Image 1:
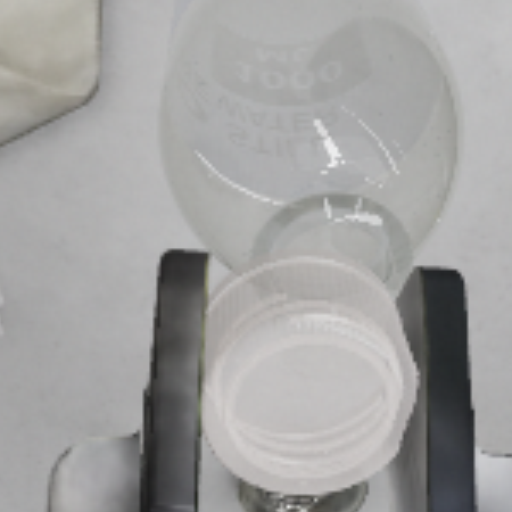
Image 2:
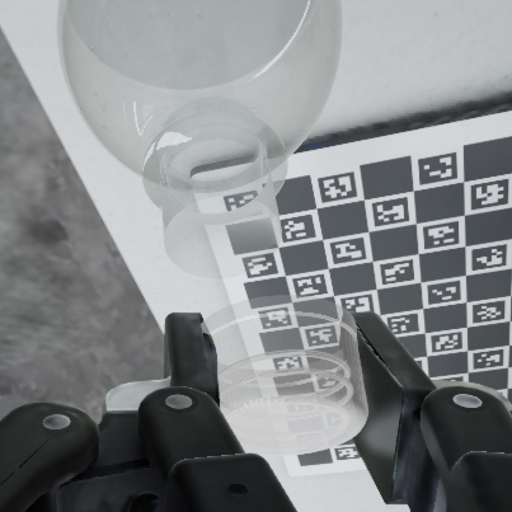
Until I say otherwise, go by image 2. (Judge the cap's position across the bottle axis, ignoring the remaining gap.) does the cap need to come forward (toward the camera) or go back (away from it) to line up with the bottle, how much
forward, 12.8 mm

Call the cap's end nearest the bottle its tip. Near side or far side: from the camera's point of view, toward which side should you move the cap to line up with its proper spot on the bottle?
Near side

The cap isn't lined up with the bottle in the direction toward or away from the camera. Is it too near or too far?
Too far

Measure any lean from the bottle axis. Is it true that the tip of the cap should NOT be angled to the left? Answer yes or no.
no

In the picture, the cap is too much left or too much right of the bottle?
Too much right

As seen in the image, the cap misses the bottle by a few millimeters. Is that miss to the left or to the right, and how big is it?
To the right, 7.4 mm

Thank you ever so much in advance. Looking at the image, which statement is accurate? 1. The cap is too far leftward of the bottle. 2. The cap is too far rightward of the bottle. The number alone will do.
2

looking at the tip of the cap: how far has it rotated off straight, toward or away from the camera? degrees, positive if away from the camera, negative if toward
-10.3°

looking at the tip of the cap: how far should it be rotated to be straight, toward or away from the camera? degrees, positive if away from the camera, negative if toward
+10.3°
